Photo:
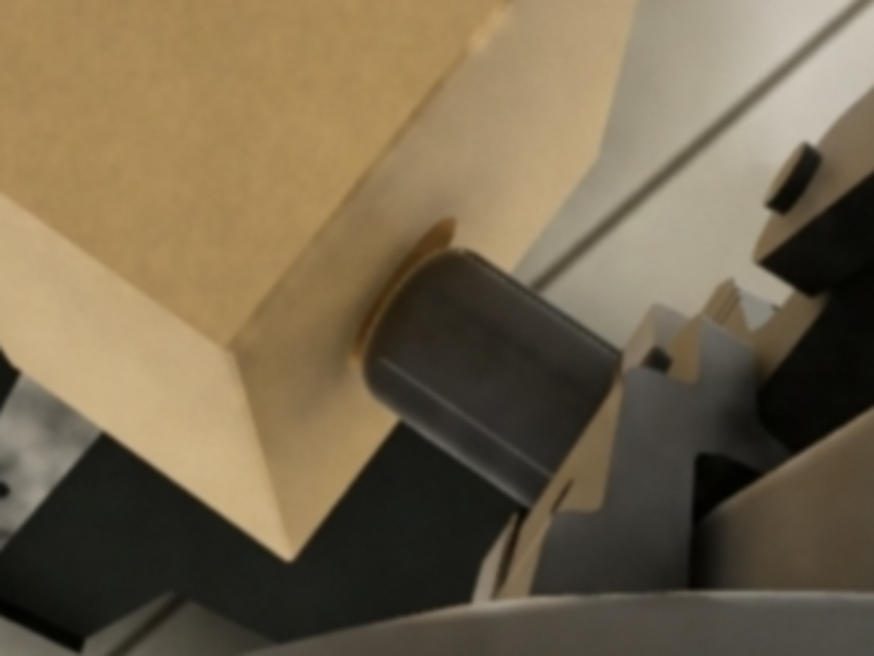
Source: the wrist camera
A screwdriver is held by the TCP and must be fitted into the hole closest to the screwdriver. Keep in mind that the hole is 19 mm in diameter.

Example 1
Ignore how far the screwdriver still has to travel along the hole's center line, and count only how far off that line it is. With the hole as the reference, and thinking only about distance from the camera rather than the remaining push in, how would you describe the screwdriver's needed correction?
Further from the camera

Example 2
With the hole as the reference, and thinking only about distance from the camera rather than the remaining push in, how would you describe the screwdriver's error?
Closer to the camera than the target

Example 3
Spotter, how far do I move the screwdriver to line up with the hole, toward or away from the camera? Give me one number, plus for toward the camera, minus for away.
-5 mm

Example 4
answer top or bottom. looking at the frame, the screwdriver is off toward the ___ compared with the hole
bottom
